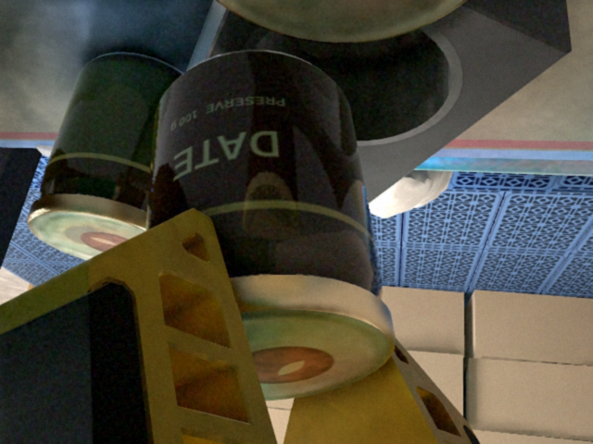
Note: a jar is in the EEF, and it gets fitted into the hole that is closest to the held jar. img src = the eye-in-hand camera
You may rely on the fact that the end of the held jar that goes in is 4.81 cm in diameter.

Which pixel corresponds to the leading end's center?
(254, 119)
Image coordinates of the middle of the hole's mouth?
(347, 85)
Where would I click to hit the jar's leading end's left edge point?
(161, 118)
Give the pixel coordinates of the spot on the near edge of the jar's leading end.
(254, 45)
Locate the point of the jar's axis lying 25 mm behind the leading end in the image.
(258, 199)
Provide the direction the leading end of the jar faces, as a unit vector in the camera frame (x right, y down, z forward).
[-0.08, -0.82, 0.56]
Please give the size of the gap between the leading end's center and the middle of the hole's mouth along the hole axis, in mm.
11.9
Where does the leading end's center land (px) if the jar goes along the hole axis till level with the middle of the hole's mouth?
(260, 82)
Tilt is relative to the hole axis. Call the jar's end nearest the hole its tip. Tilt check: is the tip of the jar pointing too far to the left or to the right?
left
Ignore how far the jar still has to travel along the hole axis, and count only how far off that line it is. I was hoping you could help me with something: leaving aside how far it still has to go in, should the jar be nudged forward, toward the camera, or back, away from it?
forward
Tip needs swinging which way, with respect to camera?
Toward the camera.
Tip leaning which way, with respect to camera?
Away from the camera.
